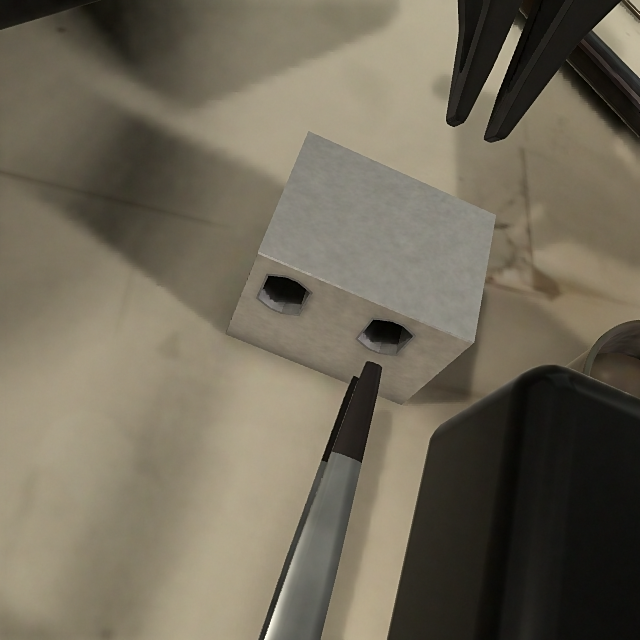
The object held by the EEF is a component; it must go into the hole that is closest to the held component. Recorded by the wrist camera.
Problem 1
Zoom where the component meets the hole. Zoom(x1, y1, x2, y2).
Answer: zoom(210, 280, 480, 550)
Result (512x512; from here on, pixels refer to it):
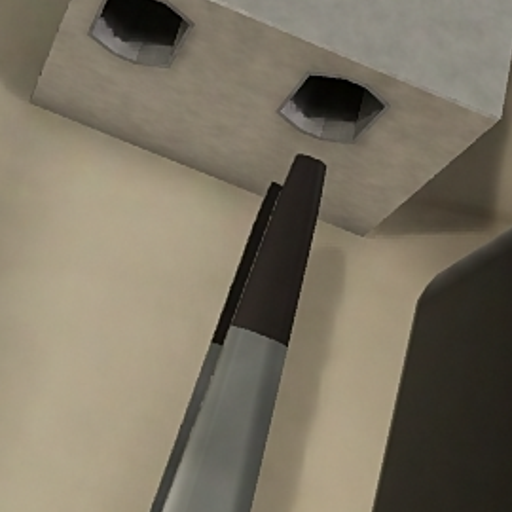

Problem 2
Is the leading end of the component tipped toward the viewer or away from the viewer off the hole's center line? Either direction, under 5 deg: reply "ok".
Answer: ok

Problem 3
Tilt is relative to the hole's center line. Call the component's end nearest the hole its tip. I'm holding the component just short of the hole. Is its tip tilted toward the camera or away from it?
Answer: Toward the camera.
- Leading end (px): (297, 174)
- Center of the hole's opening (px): (331, 109)
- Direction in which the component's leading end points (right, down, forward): [0.29, -0.83, 0.48]
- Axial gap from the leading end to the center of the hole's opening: 13.9 mm
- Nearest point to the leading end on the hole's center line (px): (313, 178)
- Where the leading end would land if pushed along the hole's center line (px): (316, 105)
